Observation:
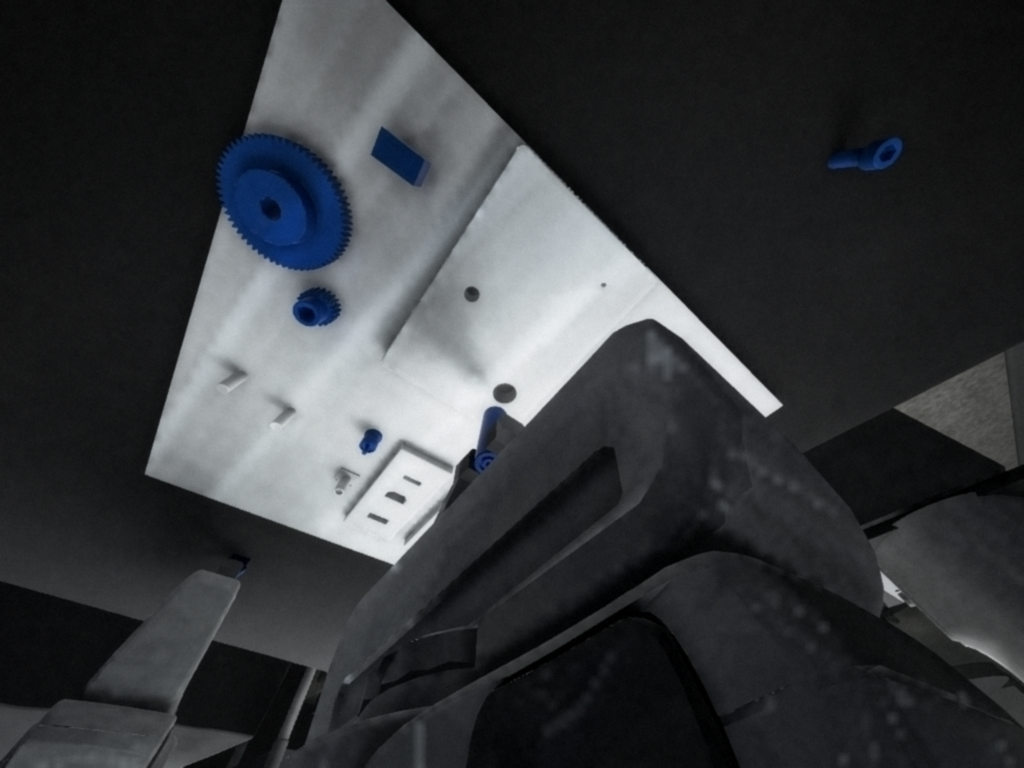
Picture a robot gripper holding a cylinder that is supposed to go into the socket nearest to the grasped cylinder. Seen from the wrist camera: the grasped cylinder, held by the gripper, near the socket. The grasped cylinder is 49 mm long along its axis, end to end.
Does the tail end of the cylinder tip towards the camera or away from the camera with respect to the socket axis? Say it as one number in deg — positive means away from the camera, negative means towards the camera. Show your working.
Leading end at (495,416)
30 mm back along its center line: (491,442)
If it were straight, that would be at (494,447)
The difference has a component of 3.9 px towards the camera
At about 1.31 px/mm, that's 3.9 / 1.31 = 3.0 mm
Its tail end leans asin(3.0 / 30) = 6° that way, so its leading end points away from the camera
Final answer: -6
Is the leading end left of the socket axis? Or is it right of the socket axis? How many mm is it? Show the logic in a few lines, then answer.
Leading end at (495,416), socket at (504,393)
Gap along the axis ≈ 19.3 mm
Pushed straight in, it lands at (495,400)
Its miss has a component of 8.7 px left
Scale that way ≈ 1.39 px/mm
Offset = 8.7 / 1.39 = 6.3 mm
Final answer: Left, 6.3 mm
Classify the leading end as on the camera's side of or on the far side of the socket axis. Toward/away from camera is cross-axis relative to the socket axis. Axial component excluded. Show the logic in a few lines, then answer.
Leading end at (495,416), socket at (504,393)
Gap along the axis ≈ 19.3 mm
Pushed straight in, it lands at (495,400)
Its miss has a component of 6.9 px away from the camera
Scale that way ≈ 1.17 px/mm
Offset = 6.9 / 1.17 = 5.9 mm
Final answer: Far side
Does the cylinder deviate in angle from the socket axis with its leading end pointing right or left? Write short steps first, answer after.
Leading end at (495,416)
30 mm back along its center line: (491,442)
If it were straight, that would be at (494,447)
The difference has a component of 2.5 px left
At about 1.72 px/mm, that's 2.5 / 1.72 = 1.5 mm
Its tail end leans asin(1.5 / 30) = 3° that way, so its leading end points right
Final answer: Right
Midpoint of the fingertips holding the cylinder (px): (490,443)
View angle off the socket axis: 32 deg
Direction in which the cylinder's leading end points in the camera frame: [0.02, -0.42, 0.91]
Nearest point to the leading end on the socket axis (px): (504,409)
